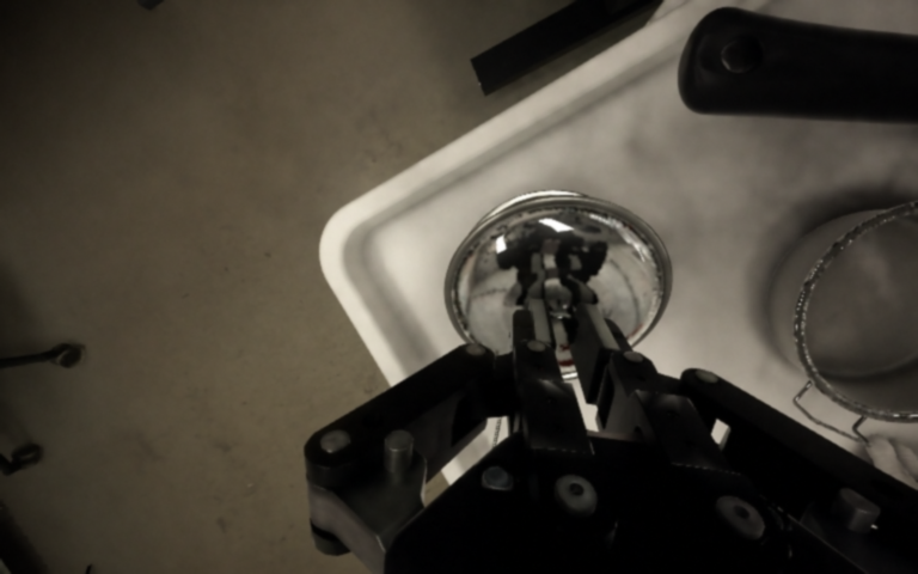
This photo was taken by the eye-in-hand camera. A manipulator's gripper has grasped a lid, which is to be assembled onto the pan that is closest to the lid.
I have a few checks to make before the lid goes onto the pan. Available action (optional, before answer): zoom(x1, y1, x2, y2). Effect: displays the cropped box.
zoom(390, 90, 790, 490)
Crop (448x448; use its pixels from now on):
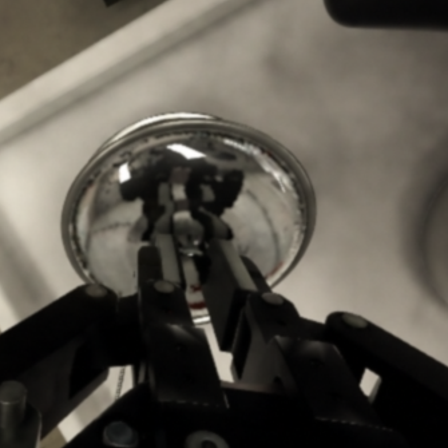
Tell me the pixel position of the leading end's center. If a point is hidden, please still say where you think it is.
(183, 231)
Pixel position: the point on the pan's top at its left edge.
(68, 221)
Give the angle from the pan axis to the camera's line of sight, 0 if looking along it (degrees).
12.9°
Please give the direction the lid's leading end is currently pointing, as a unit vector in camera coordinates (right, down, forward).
[0.08, -0.59, 0.80]
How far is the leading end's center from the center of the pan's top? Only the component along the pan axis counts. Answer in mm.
Can't tell exactly when looking along the axis: roughly 18 to 40 mm. A look from the side would settle it.
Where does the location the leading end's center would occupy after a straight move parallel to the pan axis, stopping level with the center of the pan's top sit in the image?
(177, 217)
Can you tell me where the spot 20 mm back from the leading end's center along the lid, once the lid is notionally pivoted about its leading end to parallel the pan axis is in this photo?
(187, 244)
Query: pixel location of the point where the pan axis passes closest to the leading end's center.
(183, 239)
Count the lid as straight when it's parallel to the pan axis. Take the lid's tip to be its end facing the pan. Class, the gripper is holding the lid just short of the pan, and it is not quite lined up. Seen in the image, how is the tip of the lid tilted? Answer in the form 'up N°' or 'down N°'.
up 24.3°
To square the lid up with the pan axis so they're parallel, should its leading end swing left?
no
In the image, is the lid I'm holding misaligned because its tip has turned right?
No
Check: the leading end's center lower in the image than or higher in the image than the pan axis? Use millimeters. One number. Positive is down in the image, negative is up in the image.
-3.3
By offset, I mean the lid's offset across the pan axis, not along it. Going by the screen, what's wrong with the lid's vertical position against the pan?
It's high
